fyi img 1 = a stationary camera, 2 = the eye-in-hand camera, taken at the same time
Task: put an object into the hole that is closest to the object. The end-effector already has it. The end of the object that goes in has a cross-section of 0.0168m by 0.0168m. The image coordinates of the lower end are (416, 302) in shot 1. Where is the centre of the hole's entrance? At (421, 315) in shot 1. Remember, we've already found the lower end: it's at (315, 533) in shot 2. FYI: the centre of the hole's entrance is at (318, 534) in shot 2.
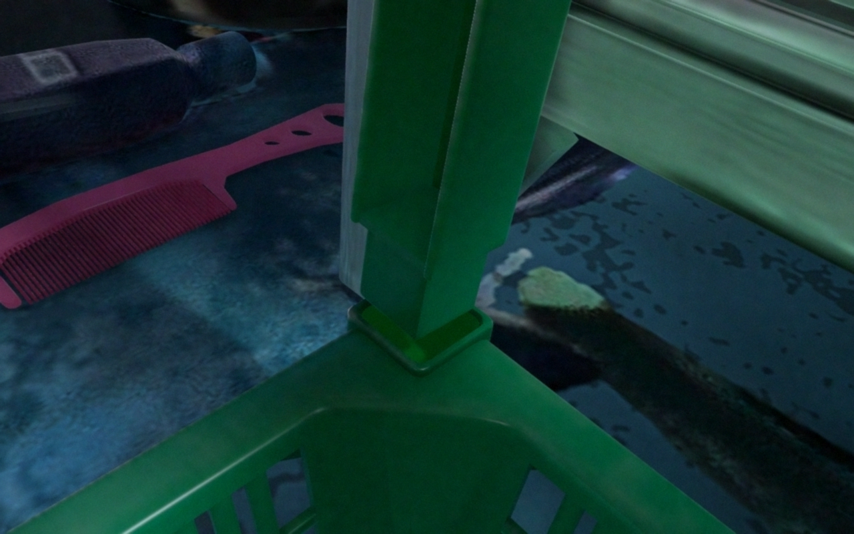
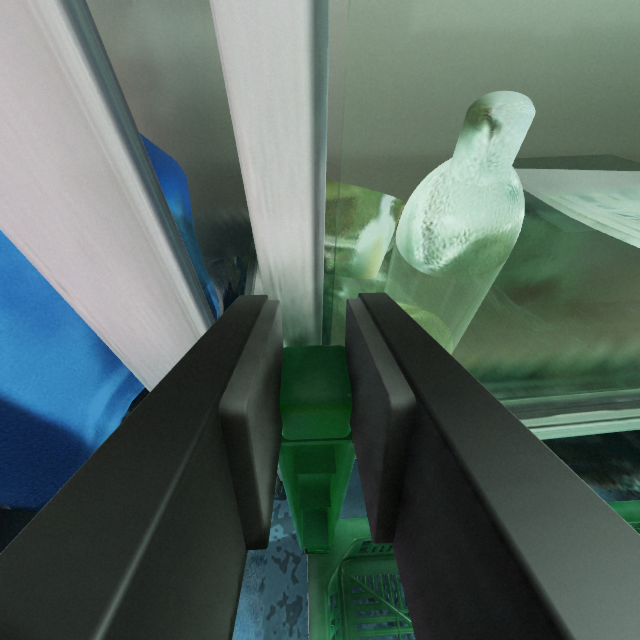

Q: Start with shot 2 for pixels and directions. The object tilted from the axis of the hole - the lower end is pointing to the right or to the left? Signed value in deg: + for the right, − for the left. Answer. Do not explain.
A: 0

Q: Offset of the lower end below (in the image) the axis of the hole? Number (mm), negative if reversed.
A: -0.5

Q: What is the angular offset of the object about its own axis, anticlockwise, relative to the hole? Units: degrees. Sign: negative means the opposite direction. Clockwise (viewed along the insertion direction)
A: -1

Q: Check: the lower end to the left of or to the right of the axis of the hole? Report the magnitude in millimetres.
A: Left, 2.2 mm

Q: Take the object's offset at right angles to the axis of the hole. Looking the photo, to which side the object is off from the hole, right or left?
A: Left

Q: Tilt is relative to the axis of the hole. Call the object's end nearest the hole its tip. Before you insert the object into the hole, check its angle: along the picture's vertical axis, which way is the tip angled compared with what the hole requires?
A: Down

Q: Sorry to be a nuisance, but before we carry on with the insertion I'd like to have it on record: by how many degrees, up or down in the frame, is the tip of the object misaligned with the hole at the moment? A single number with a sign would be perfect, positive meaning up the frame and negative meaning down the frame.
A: -4°

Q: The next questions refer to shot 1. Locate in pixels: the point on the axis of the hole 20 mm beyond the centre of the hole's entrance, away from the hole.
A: (432, 234)

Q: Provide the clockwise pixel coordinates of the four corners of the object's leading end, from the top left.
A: (355, 294), (418, 264), (476, 310), (414, 345)

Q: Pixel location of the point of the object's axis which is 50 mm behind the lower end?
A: (462, 59)

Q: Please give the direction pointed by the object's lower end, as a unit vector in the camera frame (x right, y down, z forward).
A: [-0.15, 0.77, 0.61]

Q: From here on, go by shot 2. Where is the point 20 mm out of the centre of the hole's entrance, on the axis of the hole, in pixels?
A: (318, 531)

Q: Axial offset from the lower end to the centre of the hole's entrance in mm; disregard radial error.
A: 1.5 mm

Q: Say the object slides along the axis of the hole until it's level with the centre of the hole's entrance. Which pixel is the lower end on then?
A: (315, 533)

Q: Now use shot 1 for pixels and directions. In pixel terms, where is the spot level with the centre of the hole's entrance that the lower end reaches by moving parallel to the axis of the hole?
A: (415, 307)
